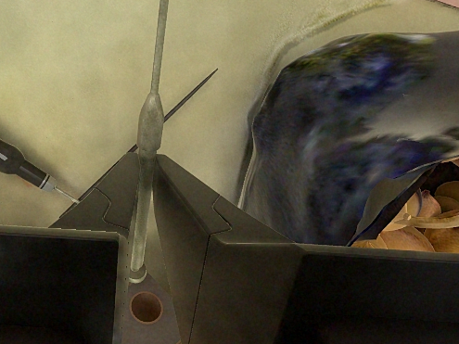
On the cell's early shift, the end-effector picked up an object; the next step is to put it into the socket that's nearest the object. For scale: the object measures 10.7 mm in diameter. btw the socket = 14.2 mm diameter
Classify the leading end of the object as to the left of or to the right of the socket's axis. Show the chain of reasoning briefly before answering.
Leading end at x=134, y=273, socket at x=146, y=306
Gap along the axis ≈ 21.7 mm
Pushed straight in, it lands at x=134, y=308
Its miss has a component of 11.7 px to the left
Scale that way ≈ 2.1 px/mm
Offset = 11.7 / 2.1 = 5.6 mm
Final answer: Left
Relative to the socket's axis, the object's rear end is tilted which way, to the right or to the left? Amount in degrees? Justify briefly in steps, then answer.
Leading end at x=134, y=273
50 mm back along its center line: x=143, y=189
If it were straight, that would be at x=133, y=178
The difference has a component of 10.5 px to the right
At about 2.59 px/mm, that's 10.5 / 2.59 = 4.1 mm
Its rear end leans asin(4.1 / 50) = 5° that way, so its leading end points to the left
Final answer: Right, 5°
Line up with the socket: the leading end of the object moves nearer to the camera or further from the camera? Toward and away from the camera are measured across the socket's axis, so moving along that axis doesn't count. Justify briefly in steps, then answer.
Leading end at x=134, y=273, socket at x=146, y=306
Gap along the axis ≈ 21.7 mm
Pushed straight in, it lands at x=134, y=308
Its miss has a component of 2.4 px nearer to the camera
Scale that way ≈ 2.04 px/mm
Offset = 2.4 / 2.04 = 1.2 mm
Final answer: Further
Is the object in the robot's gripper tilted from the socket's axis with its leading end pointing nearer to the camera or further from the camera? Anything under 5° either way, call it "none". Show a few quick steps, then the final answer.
If it were straight, the object would be seen about 41° from end-on
It's seen about 34° from end-on
Its rear end leans 41 - 34 = 7° nearer to the camera, so its leading end points further from the camera
Final answer: Further
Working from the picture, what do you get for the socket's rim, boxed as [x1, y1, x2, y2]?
[131, 292, 161, 322]
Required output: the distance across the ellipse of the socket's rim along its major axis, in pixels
31 px
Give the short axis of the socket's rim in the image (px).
28 px
